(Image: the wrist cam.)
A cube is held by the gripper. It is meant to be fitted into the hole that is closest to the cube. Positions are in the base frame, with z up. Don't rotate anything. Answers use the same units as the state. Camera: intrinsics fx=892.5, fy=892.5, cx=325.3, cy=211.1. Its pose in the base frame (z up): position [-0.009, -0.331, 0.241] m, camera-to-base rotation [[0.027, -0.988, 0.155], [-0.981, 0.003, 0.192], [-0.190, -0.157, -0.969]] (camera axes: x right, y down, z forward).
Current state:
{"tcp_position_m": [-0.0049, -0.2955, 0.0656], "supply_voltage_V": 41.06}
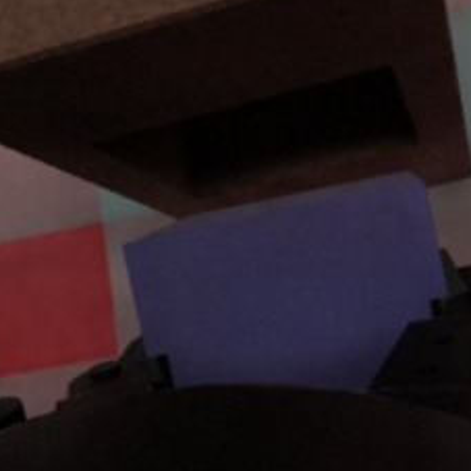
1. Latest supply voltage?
41.06 V
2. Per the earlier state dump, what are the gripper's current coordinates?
[-0.0049, -0.2955, 0.0656]
